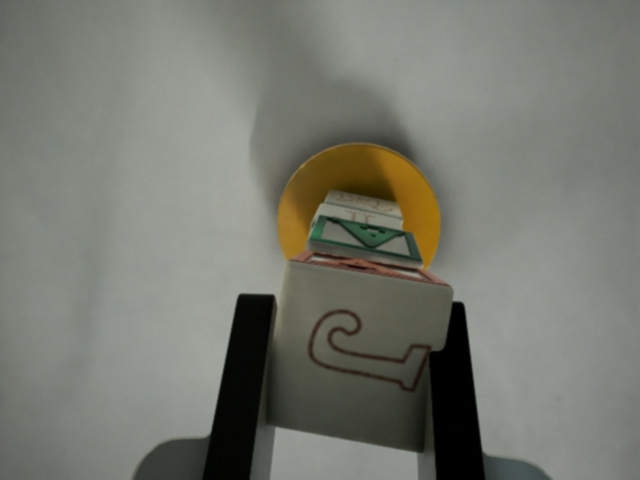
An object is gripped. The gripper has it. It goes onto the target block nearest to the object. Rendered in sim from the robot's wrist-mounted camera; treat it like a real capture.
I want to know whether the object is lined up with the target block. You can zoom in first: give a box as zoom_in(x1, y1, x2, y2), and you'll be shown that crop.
zoom_in(270, 200, 540, 470)
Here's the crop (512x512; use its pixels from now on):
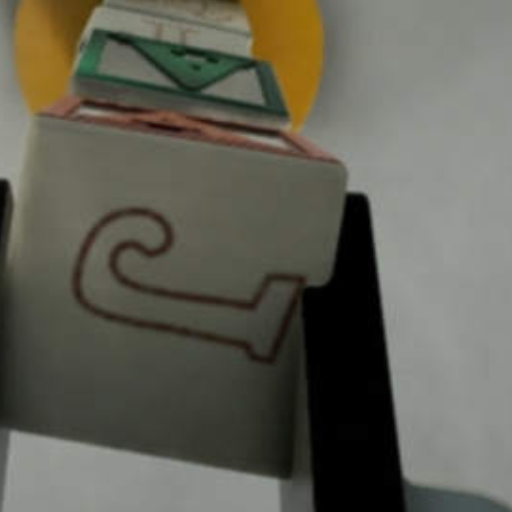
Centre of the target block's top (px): [159, 201]
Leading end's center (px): [160, 232]
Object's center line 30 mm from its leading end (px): [162, 298]
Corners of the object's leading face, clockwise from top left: [59, 93], [301, 132], [261, 372], [23, 330]
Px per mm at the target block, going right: 7.4
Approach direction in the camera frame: [0.09, -0.26, 0.96]
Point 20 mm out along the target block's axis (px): [154, 269]
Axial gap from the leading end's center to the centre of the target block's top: 10.5 mm
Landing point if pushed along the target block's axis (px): [162, 199]
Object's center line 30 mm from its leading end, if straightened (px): [152, 367]
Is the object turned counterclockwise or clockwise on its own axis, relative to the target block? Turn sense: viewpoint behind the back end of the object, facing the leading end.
Counterclockwise
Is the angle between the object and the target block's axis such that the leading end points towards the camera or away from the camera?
Away
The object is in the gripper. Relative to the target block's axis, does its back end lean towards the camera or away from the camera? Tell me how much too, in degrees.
Towards, 13°
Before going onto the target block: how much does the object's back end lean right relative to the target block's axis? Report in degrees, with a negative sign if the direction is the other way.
1
